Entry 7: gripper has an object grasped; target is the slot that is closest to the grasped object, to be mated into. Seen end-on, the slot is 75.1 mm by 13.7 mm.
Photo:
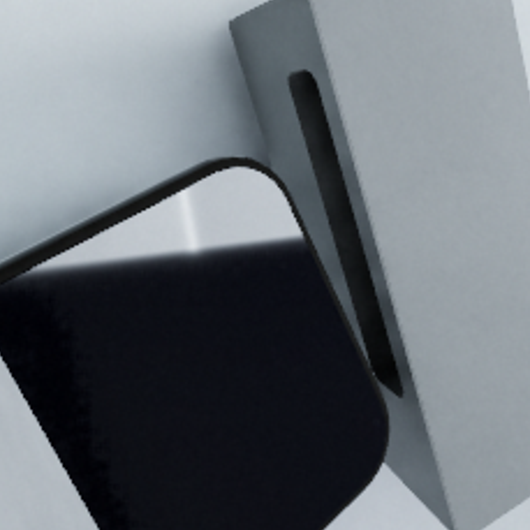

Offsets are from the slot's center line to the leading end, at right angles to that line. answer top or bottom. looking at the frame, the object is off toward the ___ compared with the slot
bottom
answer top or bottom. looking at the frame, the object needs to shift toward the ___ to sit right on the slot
top
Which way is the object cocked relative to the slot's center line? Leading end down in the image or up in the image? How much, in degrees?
up, 9°
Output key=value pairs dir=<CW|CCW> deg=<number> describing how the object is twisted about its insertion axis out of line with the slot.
dir=CCW deg=8
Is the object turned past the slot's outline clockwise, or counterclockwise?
counterclockwise
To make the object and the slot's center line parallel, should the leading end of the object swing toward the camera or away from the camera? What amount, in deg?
toward, 10°
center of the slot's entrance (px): (347, 241)
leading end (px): (328, 295)
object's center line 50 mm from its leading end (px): (108, 454)
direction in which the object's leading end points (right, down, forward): [0.77, -0.43, 0.47]
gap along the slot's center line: 0.0093 m
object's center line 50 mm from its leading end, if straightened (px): (89, 409)
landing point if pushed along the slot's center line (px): (366, 276)
